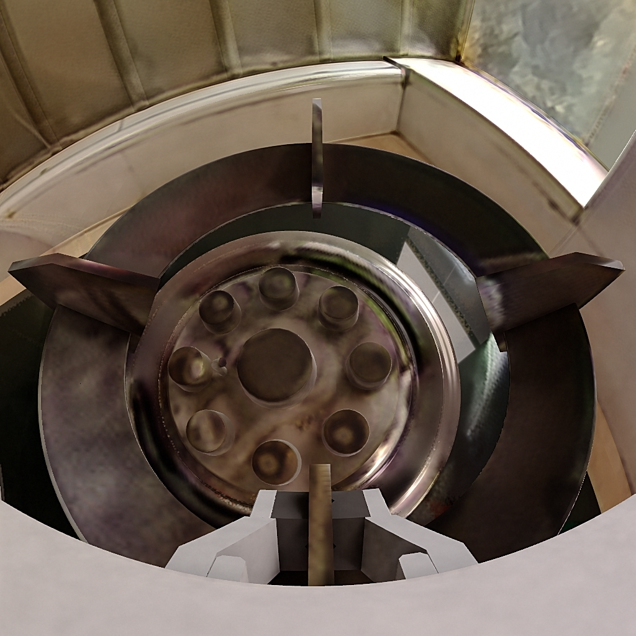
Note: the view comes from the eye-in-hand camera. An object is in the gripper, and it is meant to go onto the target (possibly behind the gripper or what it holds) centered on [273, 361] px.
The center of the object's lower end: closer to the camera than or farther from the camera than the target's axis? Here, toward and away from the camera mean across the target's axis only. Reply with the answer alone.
Closer
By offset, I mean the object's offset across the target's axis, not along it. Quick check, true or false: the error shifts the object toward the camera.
True
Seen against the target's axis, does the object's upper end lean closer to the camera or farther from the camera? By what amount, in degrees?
6 degrees farther
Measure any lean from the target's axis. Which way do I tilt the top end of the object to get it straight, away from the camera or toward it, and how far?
Toward the camera, 6 degrees
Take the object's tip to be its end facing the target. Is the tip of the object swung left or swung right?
It's swung left.
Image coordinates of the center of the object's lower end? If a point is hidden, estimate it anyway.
(317, 352)
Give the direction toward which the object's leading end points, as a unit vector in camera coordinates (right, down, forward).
[0.00, 0.54, 0.84]
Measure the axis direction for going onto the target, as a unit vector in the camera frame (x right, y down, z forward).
[0.00, 0.44, 0.90]
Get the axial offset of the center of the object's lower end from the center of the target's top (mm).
15
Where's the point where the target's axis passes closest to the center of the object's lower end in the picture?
(268, 352)
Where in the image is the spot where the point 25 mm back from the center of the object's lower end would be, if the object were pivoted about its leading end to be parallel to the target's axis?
(317, 332)
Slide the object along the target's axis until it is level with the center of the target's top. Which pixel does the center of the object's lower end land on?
(317, 362)
